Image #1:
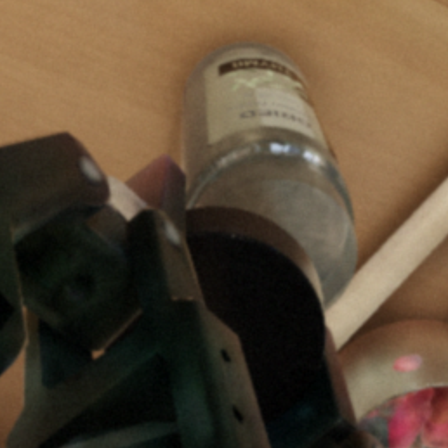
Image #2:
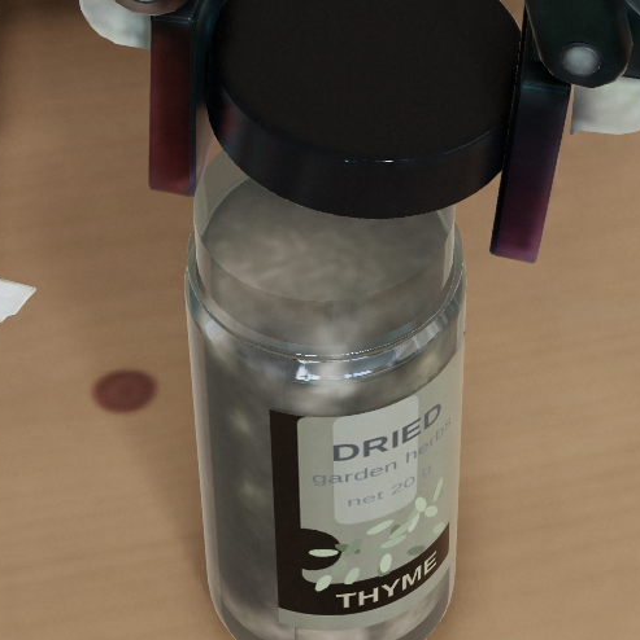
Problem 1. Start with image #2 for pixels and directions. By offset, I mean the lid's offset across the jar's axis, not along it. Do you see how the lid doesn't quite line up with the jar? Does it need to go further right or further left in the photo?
It needs to go further left.
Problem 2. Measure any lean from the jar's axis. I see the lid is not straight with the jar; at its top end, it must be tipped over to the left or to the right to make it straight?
It must be tipped to the left.
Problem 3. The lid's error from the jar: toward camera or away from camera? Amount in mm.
Away from camera, 12.9 mm.
